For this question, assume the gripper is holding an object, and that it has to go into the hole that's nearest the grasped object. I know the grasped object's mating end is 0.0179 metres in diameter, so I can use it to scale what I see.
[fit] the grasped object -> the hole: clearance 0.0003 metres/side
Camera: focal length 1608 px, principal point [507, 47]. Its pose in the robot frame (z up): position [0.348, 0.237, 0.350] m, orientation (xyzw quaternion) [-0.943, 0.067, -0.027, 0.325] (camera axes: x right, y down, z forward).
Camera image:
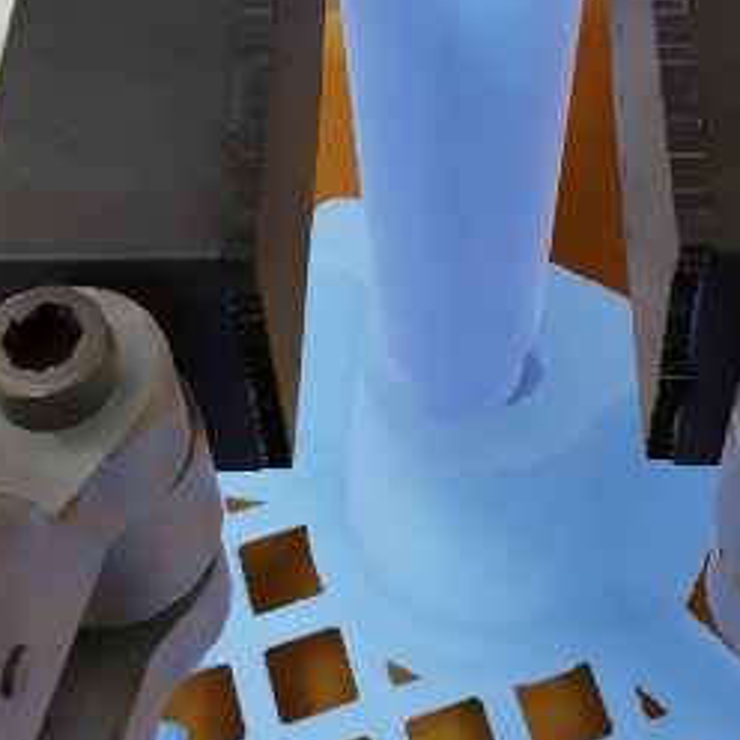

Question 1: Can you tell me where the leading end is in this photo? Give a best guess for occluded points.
[457, 362]
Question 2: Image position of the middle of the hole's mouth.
[487, 351]
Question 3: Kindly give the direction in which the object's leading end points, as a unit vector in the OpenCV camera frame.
[-0.03, 0.51, 0.86]
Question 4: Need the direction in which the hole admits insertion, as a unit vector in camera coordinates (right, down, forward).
[-0.01, 0.62, 0.79]
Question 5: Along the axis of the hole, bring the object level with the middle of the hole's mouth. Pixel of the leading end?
[460, 429]
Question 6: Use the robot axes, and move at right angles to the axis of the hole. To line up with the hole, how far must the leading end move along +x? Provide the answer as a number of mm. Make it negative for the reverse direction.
5.8
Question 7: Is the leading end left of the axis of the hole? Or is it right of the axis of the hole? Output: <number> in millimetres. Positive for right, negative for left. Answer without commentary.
-4.4
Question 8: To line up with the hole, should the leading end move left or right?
right
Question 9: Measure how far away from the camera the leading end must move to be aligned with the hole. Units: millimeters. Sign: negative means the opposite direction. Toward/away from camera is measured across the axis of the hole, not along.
12.6
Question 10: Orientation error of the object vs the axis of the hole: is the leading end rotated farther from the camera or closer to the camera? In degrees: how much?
farther, 7.5 deg
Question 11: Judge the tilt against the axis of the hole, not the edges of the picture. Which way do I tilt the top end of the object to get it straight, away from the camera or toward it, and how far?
Away from the camera, 7.5 degrees
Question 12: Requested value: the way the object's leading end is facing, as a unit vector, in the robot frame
[-0.01, 0.13, -0.99]
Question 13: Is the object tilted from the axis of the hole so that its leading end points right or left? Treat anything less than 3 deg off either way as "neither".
neither
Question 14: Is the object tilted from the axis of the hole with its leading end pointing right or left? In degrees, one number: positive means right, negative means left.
-1.1
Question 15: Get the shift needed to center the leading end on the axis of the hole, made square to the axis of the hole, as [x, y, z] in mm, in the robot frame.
[5.8, 12.1, 0.0]
